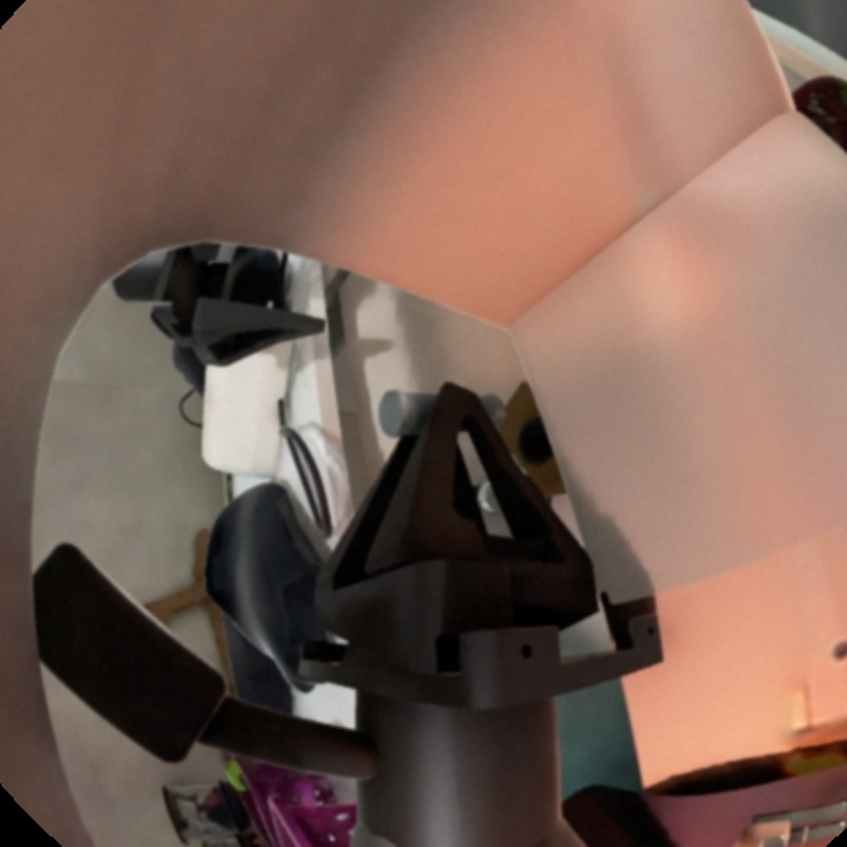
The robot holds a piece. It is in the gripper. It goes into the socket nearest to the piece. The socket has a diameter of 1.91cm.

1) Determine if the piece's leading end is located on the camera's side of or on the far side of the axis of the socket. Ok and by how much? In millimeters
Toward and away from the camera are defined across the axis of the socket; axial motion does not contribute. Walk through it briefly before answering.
Leading end at (491, 413), socket at (536, 441)
Gap along the axis ≈ 31.0 mm
Pushed straight in, it lands at (535, 418)
Its miss has a component of 3.3 px away from the camera
Scale that way ≈ 1.67 px/mm
Offset = 3.3 / 1.67 = 2.0 mm
=> far side, 2.0 mm
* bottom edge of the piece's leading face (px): (490, 433)
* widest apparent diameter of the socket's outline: 40 px
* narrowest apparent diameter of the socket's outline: 32 px
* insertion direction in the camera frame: [0.76, 0.09, 0.64]
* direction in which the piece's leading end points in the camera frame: [0.76, 0.01, 0.65]
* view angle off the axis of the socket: 36 degrees
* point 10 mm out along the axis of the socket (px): (523, 440)
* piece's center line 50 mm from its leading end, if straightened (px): (390, 401)
